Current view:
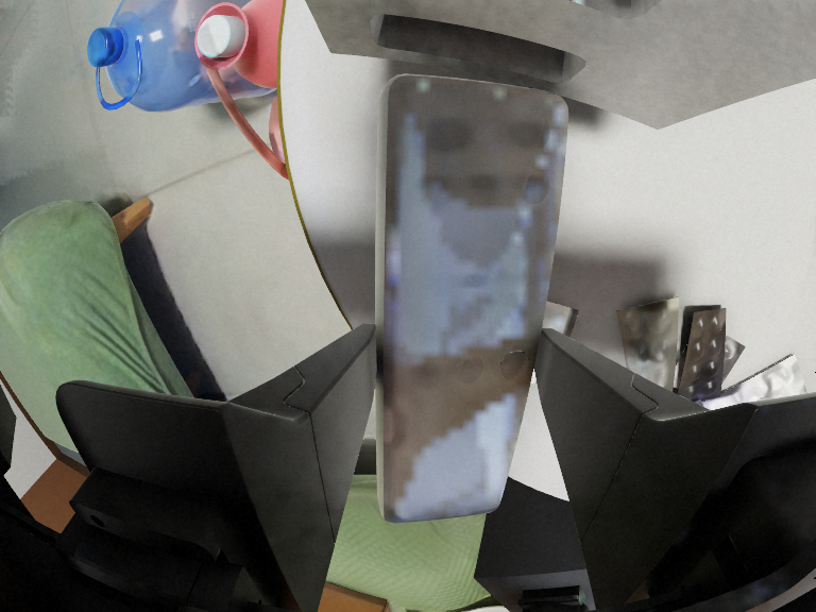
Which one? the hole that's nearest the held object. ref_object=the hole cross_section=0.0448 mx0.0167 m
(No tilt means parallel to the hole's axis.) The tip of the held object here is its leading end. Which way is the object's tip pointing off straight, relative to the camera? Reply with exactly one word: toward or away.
toward
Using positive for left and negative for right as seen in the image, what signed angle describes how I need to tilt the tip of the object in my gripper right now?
-6°
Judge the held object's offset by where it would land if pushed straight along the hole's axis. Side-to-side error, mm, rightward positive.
1.2 mm
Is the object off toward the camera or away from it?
away
